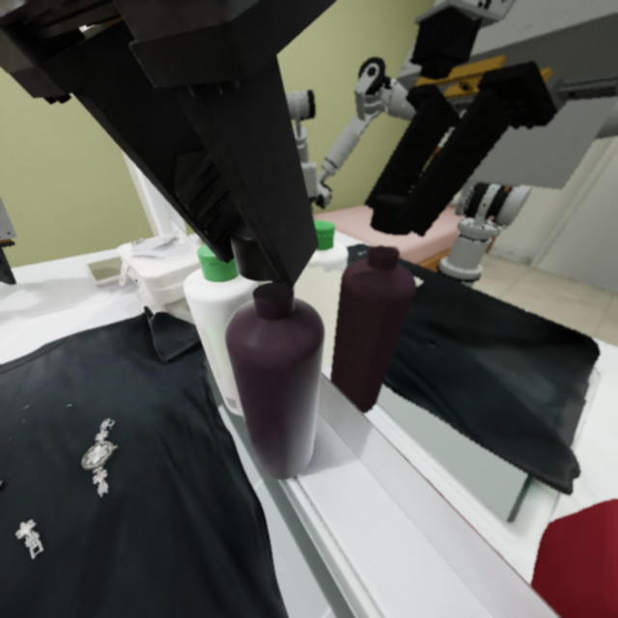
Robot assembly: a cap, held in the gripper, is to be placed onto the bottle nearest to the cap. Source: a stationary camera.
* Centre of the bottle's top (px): [273, 292]
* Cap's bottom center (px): [267, 265]
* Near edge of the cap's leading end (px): [268, 281]
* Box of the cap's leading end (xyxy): [237, 252, 296, 281]
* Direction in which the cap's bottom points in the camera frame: [0.00, 0.77, 0.64]
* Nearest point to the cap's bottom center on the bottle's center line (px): [271, 265]
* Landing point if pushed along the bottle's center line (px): [270, 293]
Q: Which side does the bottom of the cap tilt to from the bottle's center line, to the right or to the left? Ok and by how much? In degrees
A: Right, 2°
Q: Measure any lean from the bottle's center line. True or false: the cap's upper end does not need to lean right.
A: false
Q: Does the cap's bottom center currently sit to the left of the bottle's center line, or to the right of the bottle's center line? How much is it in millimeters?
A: Left, 2.2 mm
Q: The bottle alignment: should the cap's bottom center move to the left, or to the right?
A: Right
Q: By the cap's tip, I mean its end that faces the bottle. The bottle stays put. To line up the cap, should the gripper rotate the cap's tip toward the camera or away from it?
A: Rotate the tip 3° toward the camera.
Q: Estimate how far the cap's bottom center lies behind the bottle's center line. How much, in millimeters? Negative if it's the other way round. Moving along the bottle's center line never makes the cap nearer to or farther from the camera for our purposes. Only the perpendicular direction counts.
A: -0.2
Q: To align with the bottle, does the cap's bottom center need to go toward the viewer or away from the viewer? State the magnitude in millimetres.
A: Away, 0.2 mm
